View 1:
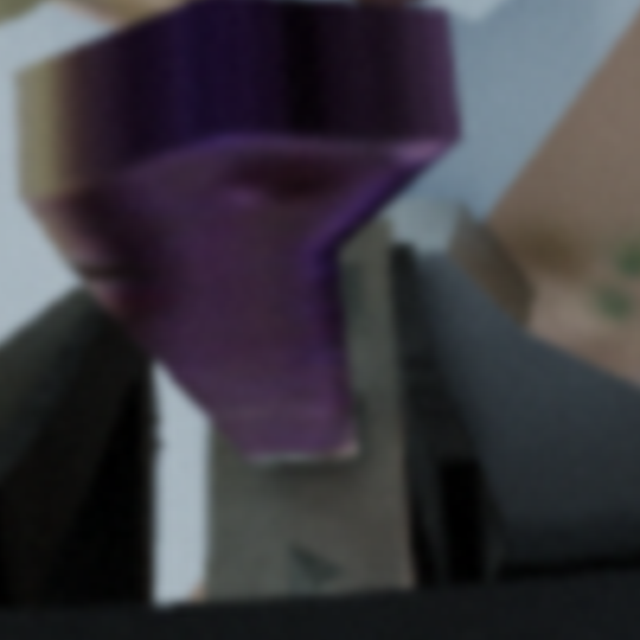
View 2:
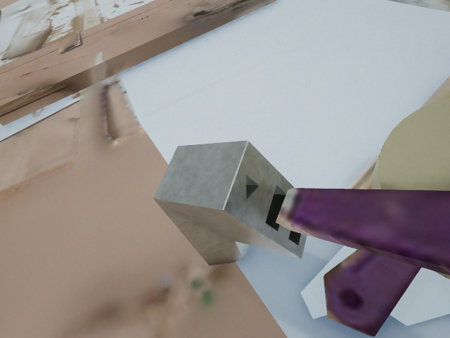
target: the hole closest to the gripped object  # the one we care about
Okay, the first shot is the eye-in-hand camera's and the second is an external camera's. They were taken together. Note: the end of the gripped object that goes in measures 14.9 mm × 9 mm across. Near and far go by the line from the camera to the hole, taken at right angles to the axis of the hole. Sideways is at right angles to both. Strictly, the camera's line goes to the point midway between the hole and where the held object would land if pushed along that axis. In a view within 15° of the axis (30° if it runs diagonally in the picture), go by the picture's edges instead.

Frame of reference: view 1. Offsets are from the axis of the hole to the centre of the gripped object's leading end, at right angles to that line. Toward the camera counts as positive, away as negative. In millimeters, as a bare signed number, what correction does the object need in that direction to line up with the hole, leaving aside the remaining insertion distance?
-1.5

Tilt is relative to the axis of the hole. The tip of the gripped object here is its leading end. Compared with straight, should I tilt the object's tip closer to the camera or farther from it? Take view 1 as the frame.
Closer to the camera.

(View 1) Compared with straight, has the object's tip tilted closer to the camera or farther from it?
Farther from the camera.

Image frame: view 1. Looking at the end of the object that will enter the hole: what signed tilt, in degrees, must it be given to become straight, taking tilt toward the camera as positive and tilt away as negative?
13°
